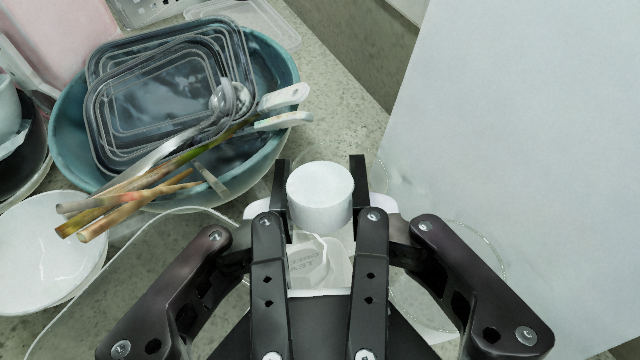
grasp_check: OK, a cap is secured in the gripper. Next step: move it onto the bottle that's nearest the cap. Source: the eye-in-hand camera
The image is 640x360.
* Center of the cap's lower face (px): (321, 208)
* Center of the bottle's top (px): (301, 252)
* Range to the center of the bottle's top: 18.1 cm
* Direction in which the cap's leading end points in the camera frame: [0.05, 0.72, 0.69]
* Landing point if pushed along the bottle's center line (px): (322, 219)
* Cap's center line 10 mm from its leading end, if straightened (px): (320, 197)
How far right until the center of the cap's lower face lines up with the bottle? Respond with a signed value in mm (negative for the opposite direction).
-12.5
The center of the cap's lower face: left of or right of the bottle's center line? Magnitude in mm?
12.5 mm right
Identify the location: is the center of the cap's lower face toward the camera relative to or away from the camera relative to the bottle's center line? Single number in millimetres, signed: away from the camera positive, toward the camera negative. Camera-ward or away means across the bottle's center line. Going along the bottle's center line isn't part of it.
15.5
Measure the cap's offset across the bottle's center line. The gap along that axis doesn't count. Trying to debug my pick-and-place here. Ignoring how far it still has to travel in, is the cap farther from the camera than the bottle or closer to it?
Farther
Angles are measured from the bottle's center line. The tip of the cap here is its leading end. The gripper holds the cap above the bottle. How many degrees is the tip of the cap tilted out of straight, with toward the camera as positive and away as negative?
+12°
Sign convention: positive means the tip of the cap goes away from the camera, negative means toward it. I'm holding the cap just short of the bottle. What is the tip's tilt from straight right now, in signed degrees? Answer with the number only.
-12
